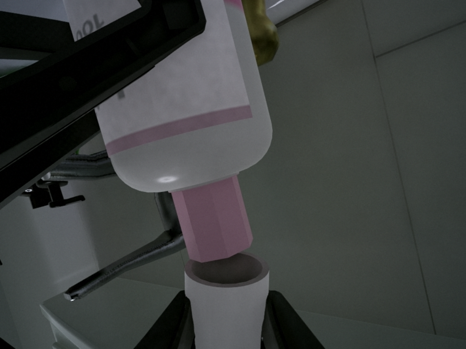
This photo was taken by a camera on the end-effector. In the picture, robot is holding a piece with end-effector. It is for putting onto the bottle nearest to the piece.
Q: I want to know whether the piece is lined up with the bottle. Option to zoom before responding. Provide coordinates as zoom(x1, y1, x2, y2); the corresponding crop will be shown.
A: zoom(140, 169, 320, 349)
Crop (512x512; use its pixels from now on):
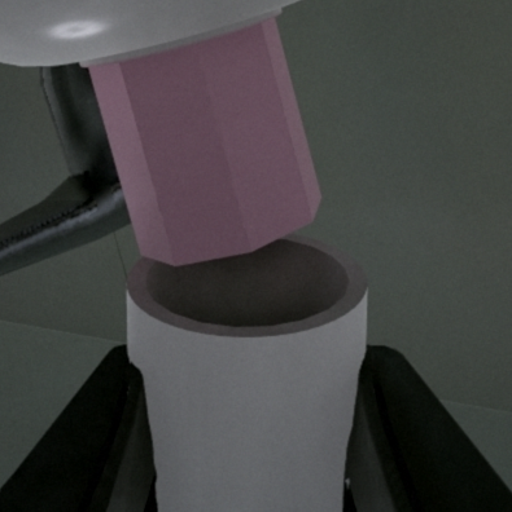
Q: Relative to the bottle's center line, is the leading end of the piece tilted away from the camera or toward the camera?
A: toward
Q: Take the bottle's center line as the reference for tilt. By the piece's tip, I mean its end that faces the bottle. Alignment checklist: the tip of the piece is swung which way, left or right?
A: right
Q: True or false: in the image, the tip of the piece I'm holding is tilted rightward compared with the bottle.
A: True
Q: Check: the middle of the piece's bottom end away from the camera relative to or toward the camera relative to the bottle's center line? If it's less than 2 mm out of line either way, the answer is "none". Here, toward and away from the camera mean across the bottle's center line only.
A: none
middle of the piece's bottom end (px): (247, 276)
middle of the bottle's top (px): (233, 226)
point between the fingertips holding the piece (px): (245, 402)
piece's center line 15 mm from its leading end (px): (246, 415)
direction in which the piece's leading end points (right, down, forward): [0.01, -0.99, -0.17]
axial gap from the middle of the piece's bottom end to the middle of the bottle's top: 0.0052 m
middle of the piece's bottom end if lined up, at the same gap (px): (247, 276)
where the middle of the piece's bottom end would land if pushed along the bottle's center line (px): (233, 226)
